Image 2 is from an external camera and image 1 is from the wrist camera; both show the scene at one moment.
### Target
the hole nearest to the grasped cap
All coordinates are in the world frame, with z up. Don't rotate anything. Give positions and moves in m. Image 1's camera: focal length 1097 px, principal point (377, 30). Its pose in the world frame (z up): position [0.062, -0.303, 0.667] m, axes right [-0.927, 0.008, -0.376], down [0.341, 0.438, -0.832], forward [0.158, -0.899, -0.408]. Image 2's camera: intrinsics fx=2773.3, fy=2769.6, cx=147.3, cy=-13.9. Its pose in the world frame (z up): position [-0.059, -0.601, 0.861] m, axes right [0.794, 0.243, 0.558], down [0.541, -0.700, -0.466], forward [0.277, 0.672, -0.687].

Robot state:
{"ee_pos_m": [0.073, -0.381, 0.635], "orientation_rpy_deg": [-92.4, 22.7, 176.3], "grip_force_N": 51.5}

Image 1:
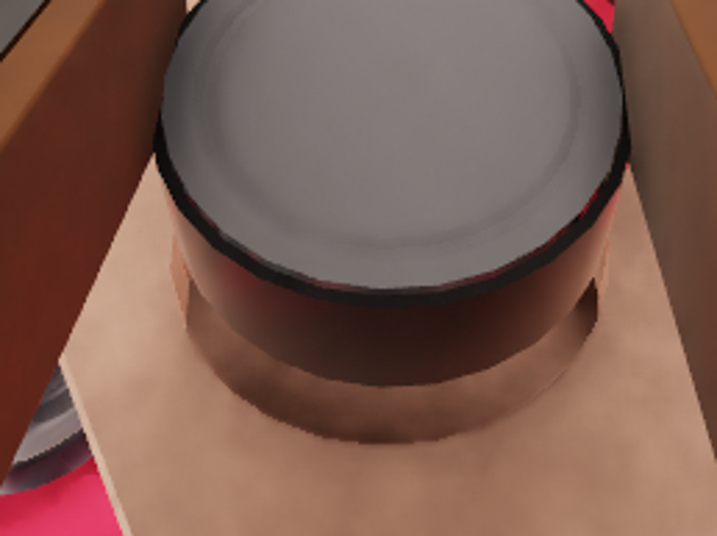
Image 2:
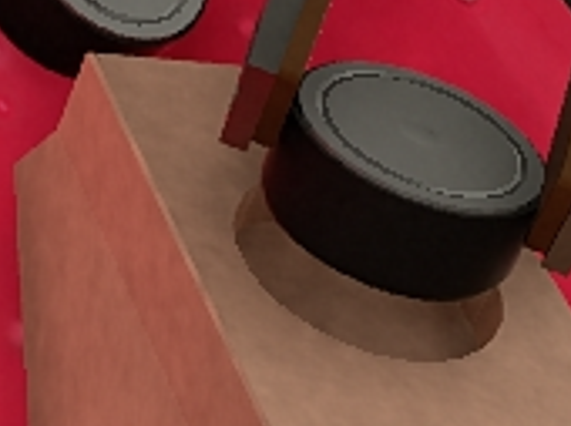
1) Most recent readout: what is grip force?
51.5 N
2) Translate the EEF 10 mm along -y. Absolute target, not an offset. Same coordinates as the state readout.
[0.073, -0.391, 0.635]
